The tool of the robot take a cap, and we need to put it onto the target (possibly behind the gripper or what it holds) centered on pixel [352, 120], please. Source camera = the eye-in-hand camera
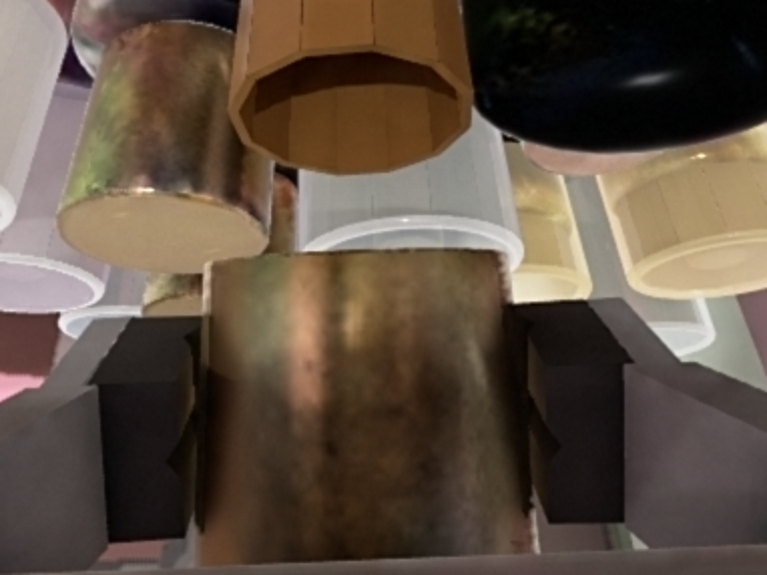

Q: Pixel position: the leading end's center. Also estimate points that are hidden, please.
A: (356, 258)

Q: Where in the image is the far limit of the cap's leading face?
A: (356, 265)

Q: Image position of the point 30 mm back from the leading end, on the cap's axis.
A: (366, 530)

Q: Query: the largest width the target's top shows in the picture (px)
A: 245 px

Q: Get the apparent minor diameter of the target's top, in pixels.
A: 131 px

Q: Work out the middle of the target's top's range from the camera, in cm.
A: 8.9 cm

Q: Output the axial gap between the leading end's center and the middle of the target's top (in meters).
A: 0.0162 m

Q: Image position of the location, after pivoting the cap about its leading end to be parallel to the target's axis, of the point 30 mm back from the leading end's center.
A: (365, 544)

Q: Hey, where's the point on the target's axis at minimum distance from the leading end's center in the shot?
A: (356, 233)

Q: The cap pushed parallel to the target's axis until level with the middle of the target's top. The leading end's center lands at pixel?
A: (353, 151)

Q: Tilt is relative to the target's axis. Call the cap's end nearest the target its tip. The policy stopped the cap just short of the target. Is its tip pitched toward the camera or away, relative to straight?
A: Its tip is pitched toward the camera.

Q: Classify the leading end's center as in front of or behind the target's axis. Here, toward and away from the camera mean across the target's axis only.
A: behind
